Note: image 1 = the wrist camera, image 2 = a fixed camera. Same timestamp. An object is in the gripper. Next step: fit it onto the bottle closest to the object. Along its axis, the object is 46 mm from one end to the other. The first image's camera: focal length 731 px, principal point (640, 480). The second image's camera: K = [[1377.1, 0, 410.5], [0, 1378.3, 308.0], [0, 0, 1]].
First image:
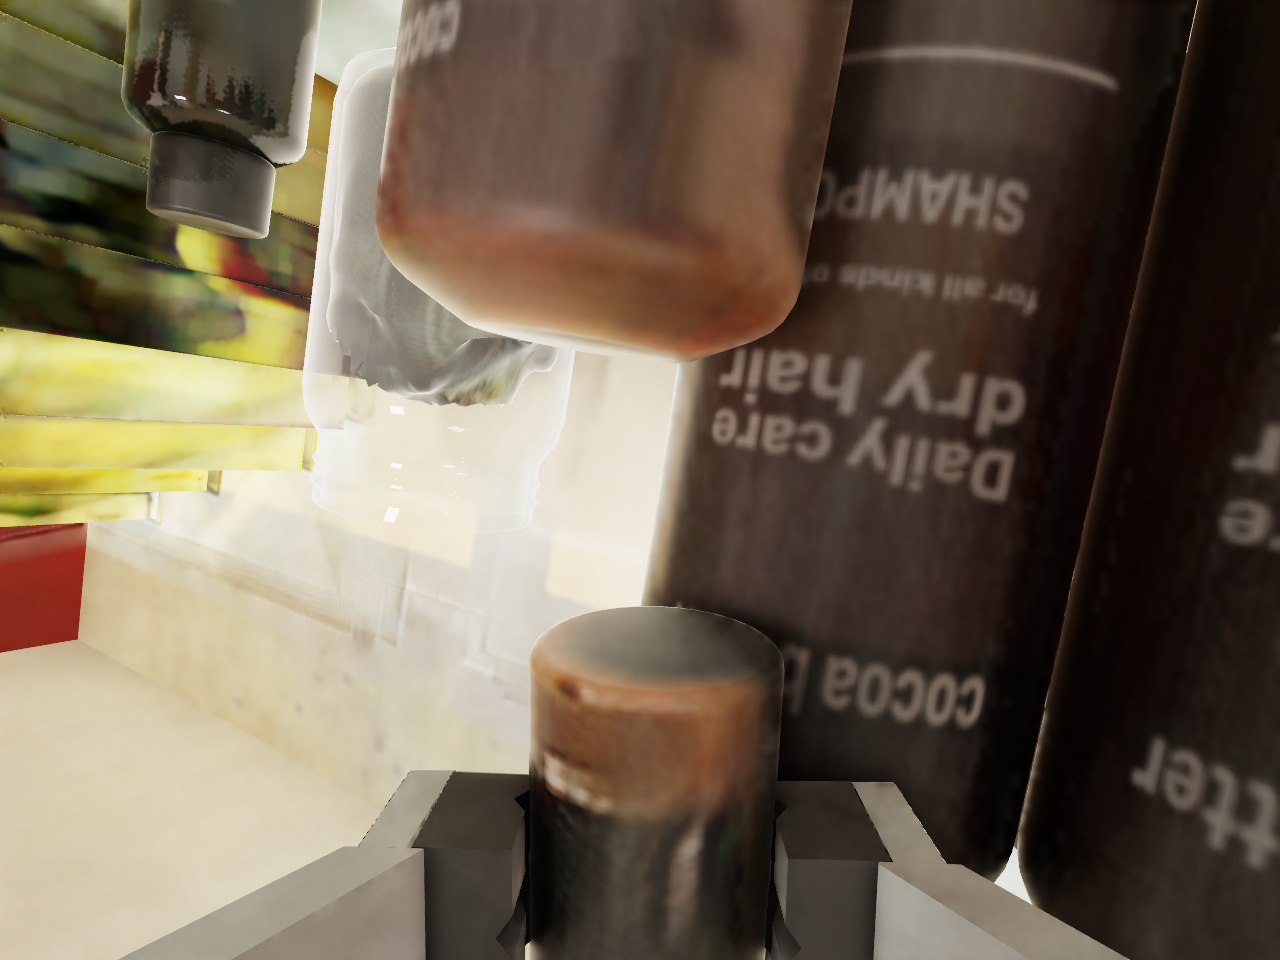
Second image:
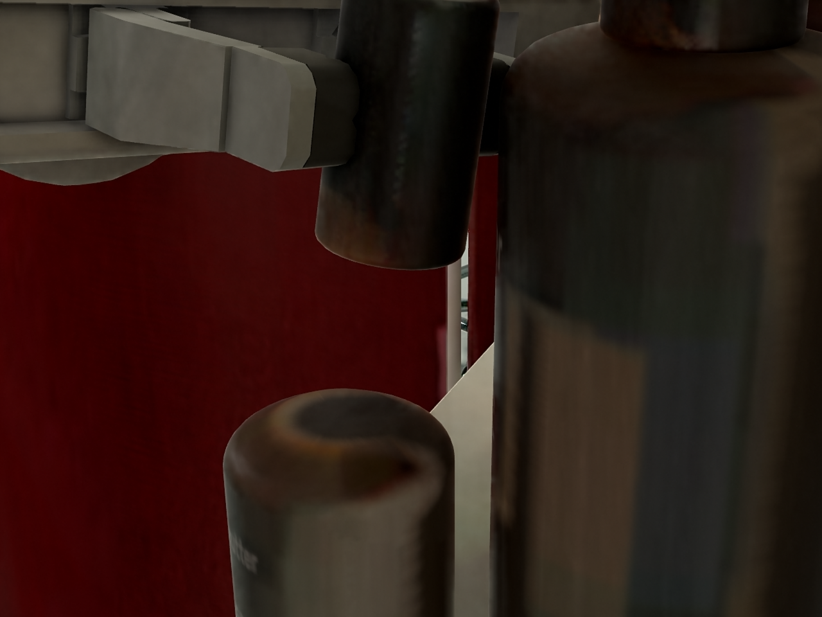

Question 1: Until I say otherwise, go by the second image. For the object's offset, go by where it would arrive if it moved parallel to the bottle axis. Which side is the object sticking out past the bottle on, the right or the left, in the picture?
right
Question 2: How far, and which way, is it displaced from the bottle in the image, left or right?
10.0 mm right
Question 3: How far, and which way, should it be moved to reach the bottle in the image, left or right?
10.0 mm left
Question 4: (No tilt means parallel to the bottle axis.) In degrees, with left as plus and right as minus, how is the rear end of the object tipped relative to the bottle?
-8°
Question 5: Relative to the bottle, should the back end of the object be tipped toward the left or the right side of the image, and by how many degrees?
Toward the left side, 8 degrees
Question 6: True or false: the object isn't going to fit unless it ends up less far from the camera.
True
